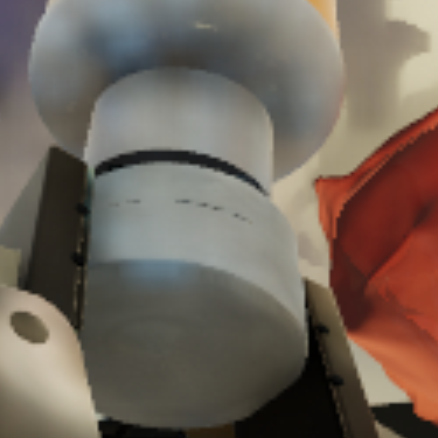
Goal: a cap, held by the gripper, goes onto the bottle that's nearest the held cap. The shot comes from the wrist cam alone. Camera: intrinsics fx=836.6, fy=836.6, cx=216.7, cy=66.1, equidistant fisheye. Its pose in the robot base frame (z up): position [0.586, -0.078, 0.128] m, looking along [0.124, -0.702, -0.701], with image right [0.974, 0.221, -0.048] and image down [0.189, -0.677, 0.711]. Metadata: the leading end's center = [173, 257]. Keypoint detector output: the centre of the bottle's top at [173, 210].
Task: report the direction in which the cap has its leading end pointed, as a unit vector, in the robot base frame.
[0.03, -0.21, -0.98]
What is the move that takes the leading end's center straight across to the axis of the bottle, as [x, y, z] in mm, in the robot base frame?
[-0.7, 0.5, 0.0]
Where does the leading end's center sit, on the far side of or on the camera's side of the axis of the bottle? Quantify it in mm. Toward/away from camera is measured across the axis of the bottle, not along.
far side, 0.6 mm
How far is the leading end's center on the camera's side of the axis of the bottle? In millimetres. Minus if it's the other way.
-0.6
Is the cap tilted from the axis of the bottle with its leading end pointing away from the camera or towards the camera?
away
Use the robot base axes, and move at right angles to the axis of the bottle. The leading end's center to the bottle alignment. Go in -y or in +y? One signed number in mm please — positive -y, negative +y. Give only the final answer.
-0.5
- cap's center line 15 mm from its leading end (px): [165, 333]
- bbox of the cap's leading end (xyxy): [50, 162, 297, 334]
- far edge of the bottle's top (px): [168, 260]
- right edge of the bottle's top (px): [271, 219]
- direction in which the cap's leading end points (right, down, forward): [0.03, -0.55, 0.84]
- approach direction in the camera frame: [0.05, -0.71, 0.70]
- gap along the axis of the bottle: 8.5 mm
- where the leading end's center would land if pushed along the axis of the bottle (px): [177, 212]
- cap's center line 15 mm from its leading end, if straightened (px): [165, 345]
